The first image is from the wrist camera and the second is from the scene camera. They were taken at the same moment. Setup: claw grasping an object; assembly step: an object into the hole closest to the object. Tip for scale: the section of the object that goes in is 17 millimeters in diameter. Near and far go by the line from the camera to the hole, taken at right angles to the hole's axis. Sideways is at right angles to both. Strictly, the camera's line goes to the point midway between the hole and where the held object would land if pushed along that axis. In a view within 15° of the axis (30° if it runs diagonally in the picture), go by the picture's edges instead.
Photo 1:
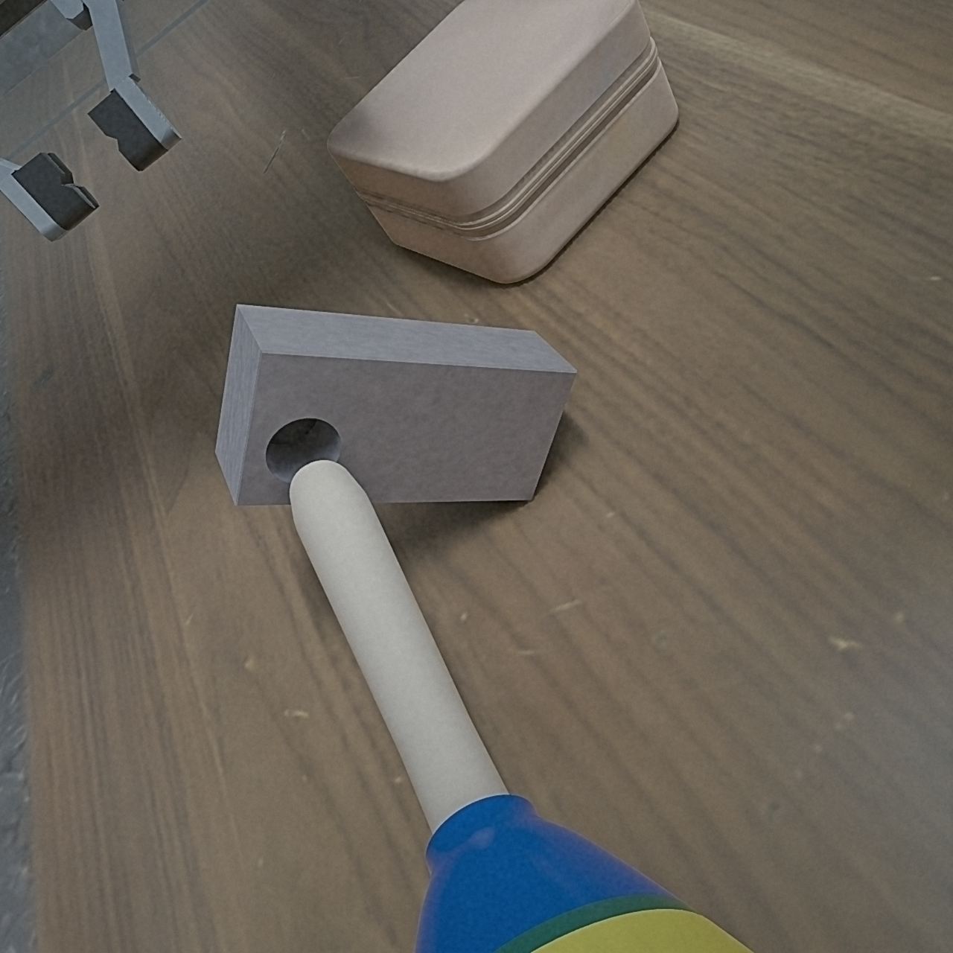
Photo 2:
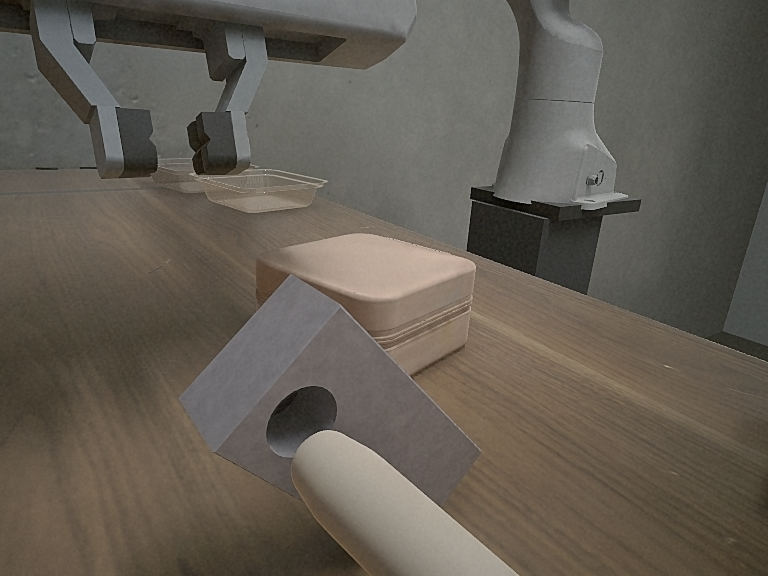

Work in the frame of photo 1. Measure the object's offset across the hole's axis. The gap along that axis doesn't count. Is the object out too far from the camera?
Yes
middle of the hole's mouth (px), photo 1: (304, 451)
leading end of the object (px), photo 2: (315, 456)
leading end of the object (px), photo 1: (318, 482)
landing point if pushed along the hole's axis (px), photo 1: (308, 463)
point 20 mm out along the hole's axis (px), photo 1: (328, 499)
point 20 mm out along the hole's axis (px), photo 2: (349, 471)
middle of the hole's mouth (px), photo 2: (303, 422)
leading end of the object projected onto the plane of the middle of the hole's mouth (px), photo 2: (298, 437)
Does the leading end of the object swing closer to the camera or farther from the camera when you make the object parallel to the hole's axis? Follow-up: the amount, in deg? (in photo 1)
closer, 6°
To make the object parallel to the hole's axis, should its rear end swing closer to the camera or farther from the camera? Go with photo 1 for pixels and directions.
farther
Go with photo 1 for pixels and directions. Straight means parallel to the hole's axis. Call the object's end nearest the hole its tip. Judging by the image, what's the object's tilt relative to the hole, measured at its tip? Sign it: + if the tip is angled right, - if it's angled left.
2°
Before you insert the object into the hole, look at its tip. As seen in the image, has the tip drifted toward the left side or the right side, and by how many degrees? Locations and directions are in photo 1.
The right side, 2 degrees
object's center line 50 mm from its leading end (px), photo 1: (377, 613)
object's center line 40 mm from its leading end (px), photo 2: (437, 571)
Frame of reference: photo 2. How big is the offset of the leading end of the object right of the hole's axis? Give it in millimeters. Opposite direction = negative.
-3
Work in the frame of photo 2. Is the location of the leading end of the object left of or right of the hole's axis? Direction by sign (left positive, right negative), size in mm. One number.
3
